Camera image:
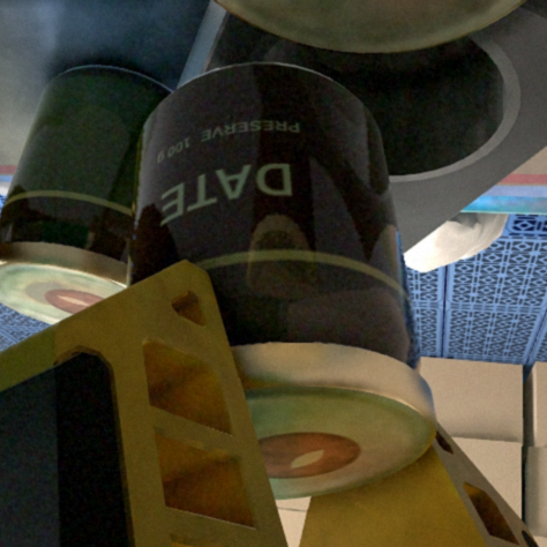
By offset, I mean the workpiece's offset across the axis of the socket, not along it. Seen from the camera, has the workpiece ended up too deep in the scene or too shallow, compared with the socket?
Too deep

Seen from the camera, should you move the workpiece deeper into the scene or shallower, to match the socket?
Shallower

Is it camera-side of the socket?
No.

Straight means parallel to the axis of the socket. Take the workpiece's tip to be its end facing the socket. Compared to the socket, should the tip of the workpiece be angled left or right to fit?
Right.

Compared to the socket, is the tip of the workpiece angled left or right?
Left.

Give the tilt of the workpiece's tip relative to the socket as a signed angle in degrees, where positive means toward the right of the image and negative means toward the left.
-11°

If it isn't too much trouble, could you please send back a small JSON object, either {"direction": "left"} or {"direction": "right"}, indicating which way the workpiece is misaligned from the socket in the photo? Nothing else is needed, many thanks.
{"direction": "left"}

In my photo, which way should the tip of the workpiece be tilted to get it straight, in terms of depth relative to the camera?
Toward the camera
